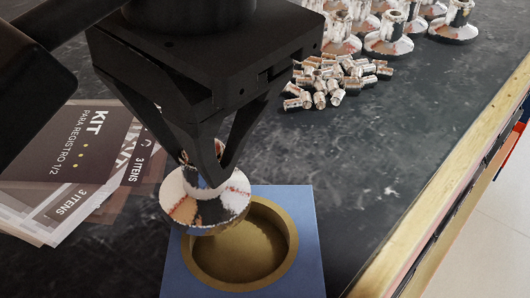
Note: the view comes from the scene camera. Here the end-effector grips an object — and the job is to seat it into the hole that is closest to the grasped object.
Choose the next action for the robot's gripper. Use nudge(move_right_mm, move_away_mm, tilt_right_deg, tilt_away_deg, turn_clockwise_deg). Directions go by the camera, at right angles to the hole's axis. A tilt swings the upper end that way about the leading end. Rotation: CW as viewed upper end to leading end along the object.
nudge(19.0, -19.1, -2, -1, 0)
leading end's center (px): (206, 199)
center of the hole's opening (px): (239, 238)
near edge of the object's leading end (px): (207, 236)
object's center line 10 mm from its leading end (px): (205, 188)
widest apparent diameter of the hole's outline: 100 px
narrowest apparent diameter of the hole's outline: 83 px
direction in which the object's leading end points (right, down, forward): [-0.04, 0.75, 0.66]
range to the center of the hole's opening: 28.1 cm
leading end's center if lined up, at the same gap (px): (239, 220)
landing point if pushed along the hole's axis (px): (208, 217)
